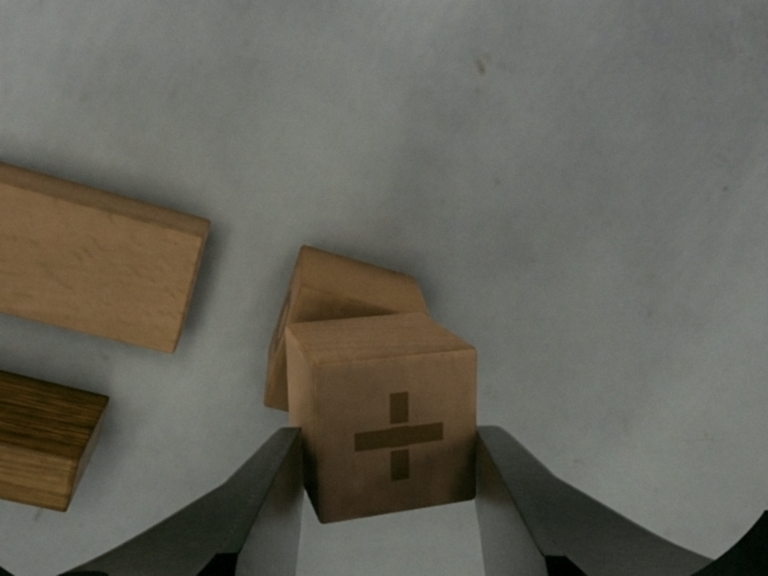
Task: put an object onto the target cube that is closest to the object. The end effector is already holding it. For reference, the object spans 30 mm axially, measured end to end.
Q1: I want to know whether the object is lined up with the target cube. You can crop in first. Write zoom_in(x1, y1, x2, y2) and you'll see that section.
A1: zoom_in(170, 246, 500, 576)
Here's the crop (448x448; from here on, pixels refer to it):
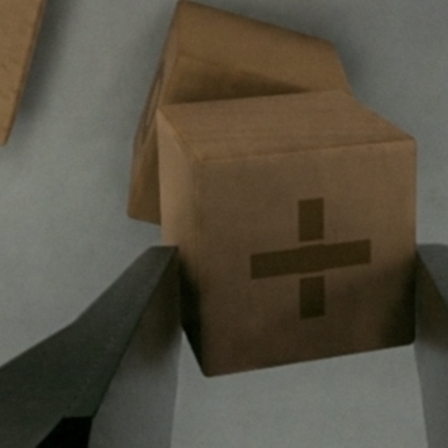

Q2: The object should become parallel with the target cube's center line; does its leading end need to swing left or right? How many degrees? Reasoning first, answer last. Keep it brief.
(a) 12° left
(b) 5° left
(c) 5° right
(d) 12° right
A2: Leading end at (253, 188)
30 mm back along its center line: (312, 258)
If it were straight, that would be at (268, 296)
The difference has a component of 47.8 px right
At about 7.68 px/mm, that's 47.8 / 7.68 = 6.2 mm
Its tail end leans asin(6.2 / 30) = 12° that way, so its leading end points left
Answer: d

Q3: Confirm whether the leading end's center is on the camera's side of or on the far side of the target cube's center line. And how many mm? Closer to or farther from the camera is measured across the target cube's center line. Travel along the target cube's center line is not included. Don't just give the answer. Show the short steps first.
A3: Leading end at (253, 188), target cube at (241, 162)
Gap along the axis ≈ 5.3 mm
Pushed straight on, it lands at (251, 172)
Its miss has a component of 11.6 px away from the camera
Scale that way ≈ 5.54 px/mm
Offset = 11.6 / 5.54 = 2.1 mm
Answer: 2.1 mm to the far side

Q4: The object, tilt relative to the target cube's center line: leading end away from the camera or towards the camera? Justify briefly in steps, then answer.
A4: Leading end at (253, 188)
30 mm back along its center line: (312, 258)
If it were straight, that would be at (268, 296)
The difference has a component of 27.8 px towards the camera
At about 6.56 px/mm, that's 27.8 / 6.56 = 4.2 mm
Its tail end leans asin(4.2 / 30) = 8° that way, so its leading end points away from the camera
Answer: Away

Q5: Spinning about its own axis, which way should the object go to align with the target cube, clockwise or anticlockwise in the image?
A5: It should go clockwise.

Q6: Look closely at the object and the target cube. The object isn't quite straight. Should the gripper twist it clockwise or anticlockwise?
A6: clockwise

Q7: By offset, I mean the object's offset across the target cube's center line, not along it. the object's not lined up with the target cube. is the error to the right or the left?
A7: to the right

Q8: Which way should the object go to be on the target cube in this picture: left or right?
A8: left
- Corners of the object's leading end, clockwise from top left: (155, 104), (342, 88), (344, 264), (163, 289)
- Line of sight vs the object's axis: 23°
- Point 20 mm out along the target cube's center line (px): (248, 225)
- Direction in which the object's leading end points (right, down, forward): [-0.29, -0.19, 0.94]
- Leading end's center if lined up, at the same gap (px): (242, 177)
